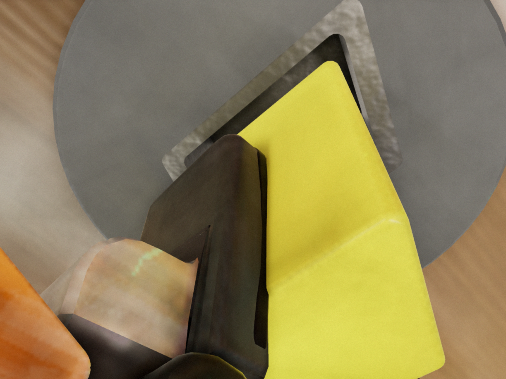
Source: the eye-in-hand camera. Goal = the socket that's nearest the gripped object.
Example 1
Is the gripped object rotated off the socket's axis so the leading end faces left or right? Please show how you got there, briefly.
Leading end at (273,186)
30 mm back along its center line: (285,309)
If it were straight, that would be at (274,303)
The difference has a component of 10.2 px right
At about 7.0 px/mm, that's 10.2 / 7.0 = 1.5 mm
Its tail end leans asin(1.5 / 30) = 3° that way, so its leading end points left
Final answer: left
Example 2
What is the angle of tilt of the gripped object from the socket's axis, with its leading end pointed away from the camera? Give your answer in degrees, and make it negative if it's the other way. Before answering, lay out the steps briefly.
If it were straight, the gripped object would be seen about 34° from end-on
It's seen about 36° from end-on
Its tail end leans 36 - 34 = 2° away from the camera, so its leading end points towards the camera
Final answer: -2
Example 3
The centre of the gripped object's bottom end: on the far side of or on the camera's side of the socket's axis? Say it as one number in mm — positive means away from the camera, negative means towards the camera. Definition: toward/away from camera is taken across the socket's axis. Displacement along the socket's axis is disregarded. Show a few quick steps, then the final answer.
Leading end at (273,186), socket at (282,162)
Gap along the axis ≈ 8.3 mm
Pushed straight in, it lands at (273,165)
Its miss has a component of 1.8 px away from the camera
Scale that way ≈ 4.09 px/mm
Offset = 1.8 / 4.09 = 0.4 mm
Final answer: 0.4
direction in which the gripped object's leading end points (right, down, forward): [-0.03, -0.61, 0.79]
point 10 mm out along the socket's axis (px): (283,189)
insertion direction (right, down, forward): [0.02, -0.57, 0.82]
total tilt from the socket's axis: 4°
